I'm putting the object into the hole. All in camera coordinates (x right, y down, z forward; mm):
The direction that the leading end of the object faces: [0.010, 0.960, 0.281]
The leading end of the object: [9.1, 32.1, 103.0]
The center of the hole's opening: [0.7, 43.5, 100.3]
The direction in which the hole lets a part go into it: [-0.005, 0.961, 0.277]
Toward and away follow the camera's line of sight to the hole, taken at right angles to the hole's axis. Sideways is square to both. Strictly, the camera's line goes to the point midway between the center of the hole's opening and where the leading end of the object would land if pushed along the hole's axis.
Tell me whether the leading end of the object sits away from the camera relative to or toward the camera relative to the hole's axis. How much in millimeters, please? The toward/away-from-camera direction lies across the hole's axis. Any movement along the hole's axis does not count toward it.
Away, 6 mm

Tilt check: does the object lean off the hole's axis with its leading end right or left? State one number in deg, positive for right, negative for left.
+1

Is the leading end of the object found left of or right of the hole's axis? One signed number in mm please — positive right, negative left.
+8
